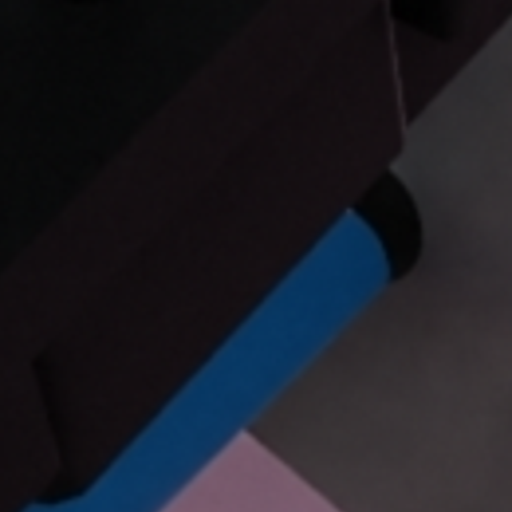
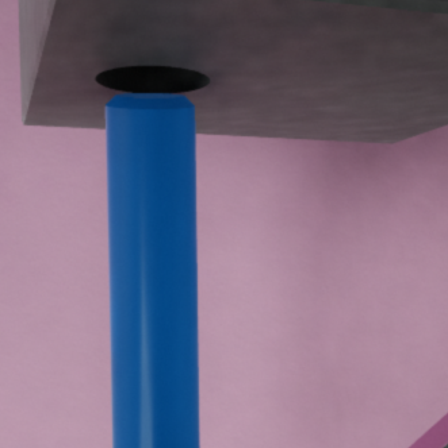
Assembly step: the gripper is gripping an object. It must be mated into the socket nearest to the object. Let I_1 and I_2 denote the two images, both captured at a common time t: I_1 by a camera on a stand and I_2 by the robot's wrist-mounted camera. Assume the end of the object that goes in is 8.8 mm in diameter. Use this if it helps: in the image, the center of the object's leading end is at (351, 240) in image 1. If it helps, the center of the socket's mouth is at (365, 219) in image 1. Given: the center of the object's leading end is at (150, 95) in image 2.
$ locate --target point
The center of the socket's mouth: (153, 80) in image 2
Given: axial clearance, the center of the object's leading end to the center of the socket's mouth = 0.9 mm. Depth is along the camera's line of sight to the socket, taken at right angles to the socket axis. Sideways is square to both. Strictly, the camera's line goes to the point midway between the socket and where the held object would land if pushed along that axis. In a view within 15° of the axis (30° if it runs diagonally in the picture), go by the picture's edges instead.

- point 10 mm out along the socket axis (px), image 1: (280, 271)
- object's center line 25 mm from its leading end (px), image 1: (124, 457)
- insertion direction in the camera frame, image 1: [0.54, -0.40, 0.74]
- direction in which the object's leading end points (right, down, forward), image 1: [0.58, -0.61, 0.54]
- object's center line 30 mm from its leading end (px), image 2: (155, 408)
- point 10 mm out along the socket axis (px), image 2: (154, 201)
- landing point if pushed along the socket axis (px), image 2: (150, 85)
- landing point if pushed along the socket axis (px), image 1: (358, 236)
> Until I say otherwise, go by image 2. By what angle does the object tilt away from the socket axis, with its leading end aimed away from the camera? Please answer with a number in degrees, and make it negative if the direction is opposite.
-16.5
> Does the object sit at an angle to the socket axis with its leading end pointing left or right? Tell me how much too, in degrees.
left, 0.4°
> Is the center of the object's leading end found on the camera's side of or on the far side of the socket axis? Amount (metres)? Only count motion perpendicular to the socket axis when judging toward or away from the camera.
far side, 0.002 m
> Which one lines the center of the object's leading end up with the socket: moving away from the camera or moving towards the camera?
towards
